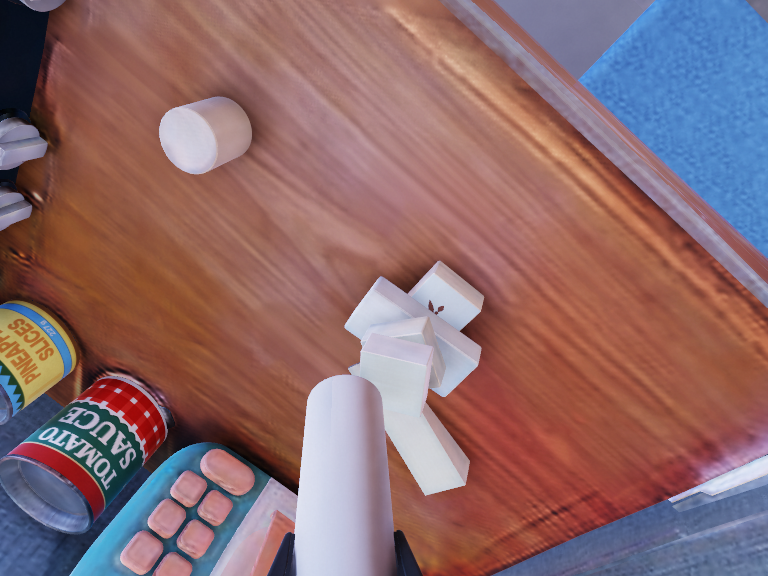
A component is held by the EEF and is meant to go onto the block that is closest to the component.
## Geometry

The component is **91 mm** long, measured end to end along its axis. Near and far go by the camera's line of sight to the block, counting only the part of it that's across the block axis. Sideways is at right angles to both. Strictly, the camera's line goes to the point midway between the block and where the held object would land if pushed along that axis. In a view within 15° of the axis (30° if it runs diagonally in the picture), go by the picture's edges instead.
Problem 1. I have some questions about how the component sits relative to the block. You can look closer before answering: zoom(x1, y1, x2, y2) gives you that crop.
zoom(140, 196, 520, 576)
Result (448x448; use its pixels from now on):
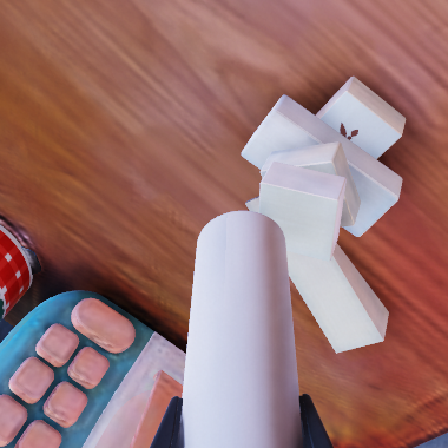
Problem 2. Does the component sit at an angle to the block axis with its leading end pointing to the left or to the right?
left
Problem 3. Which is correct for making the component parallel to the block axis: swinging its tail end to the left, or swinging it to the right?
left
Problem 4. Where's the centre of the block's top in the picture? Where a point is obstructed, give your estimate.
(295, 223)
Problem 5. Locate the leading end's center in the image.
(241, 244)
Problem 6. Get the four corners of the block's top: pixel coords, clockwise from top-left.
(259, 181), (339, 200), (330, 263), (256, 244)
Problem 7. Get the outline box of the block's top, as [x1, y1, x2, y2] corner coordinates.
[256, 181, 339, 263]
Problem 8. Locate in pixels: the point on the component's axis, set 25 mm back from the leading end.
(242, 300)
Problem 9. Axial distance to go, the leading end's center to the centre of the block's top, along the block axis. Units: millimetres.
19 mm
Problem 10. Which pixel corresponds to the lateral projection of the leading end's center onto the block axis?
(280, 259)
